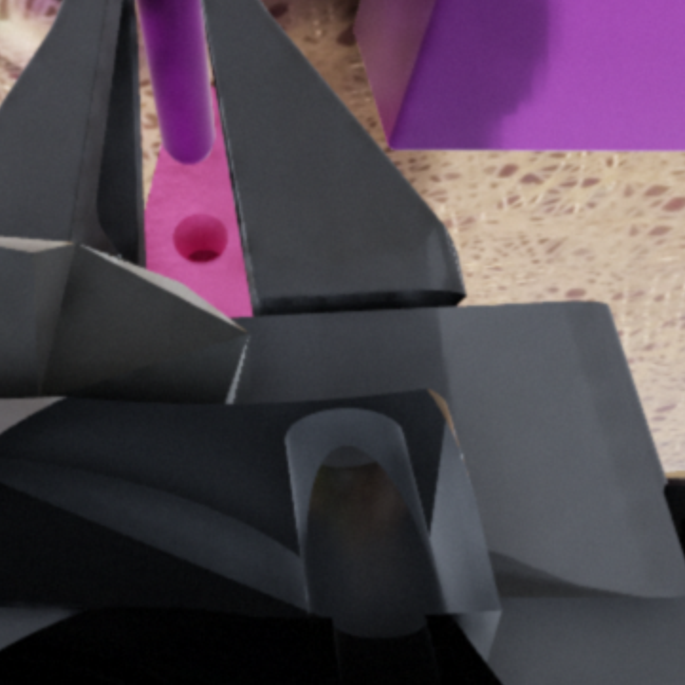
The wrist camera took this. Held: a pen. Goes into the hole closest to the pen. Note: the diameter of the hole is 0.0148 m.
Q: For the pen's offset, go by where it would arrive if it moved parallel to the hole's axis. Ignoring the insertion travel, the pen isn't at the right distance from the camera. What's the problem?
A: It's too far from the camera.

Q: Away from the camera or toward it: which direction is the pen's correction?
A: Toward the camera.

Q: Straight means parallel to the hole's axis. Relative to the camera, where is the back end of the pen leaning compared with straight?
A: Toward the camera

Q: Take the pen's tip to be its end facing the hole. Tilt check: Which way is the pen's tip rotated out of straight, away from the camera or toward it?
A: The tip is rotated 3° away from the camera.
